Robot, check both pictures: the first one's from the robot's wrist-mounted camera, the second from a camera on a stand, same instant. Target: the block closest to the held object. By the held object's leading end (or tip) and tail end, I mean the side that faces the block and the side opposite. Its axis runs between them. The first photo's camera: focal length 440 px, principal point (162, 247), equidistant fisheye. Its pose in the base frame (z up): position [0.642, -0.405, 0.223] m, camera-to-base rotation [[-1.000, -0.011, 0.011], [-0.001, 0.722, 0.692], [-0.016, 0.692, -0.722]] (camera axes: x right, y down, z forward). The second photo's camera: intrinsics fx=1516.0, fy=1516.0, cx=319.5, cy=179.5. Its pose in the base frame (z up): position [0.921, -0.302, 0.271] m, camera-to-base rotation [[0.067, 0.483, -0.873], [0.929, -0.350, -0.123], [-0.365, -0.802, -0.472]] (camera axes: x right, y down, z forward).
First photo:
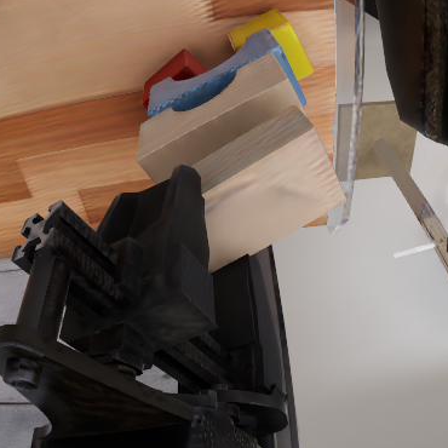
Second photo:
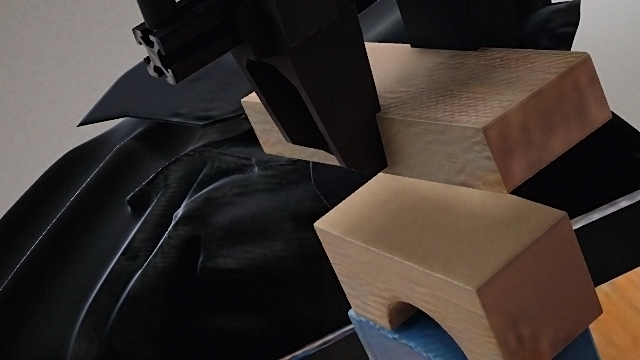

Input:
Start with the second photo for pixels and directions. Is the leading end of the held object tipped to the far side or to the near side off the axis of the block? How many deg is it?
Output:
near side, 8°
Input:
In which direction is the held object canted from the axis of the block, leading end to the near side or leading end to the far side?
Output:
near side
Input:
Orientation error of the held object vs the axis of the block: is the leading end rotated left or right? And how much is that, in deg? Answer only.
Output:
0°
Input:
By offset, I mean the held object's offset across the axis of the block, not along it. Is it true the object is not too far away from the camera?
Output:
Yes
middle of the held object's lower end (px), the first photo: (185, 215)
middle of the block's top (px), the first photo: (229, 151)
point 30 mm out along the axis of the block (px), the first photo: (239, 203)
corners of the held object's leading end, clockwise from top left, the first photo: (45, 259), (294, 103), (328, 173), (101, 302)
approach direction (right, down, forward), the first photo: [0.02, -0.69, 0.72]
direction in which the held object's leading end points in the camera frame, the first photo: [-0.13, -0.67, 0.73]
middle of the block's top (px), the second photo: (433, 217)
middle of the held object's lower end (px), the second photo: (422, 137)
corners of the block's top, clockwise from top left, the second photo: (309, 224), (397, 156), (570, 210), (475, 290)
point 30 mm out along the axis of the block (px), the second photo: (388, 111)
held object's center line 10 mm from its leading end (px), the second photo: (405, 96)
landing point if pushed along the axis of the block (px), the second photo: (466, 245)
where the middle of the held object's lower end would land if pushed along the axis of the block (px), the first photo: (183, 163)
